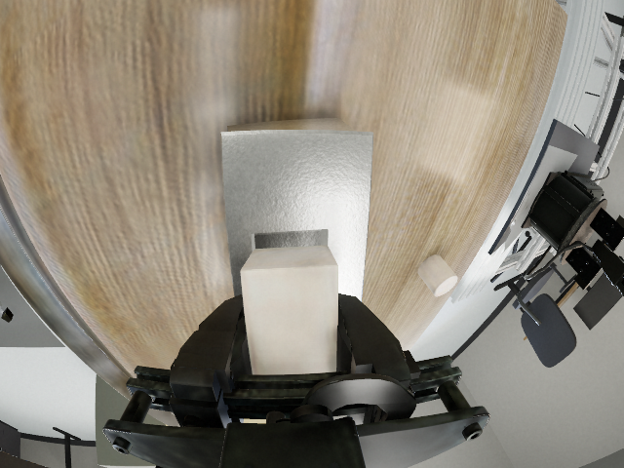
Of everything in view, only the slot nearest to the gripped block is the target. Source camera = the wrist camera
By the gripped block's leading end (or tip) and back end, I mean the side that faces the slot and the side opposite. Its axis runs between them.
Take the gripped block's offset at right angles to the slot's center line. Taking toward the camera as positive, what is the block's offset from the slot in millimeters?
-4.8 mm

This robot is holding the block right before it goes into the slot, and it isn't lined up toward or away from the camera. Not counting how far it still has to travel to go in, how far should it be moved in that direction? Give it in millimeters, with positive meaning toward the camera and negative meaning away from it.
+4.8 mm

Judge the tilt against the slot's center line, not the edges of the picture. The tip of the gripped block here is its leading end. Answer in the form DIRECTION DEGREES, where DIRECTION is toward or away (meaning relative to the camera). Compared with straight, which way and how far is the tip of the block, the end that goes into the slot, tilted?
away 12

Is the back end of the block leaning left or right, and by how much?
Left, 4°

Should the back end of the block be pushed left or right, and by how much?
Right, 4°

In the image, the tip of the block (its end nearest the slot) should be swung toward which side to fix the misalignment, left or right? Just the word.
left
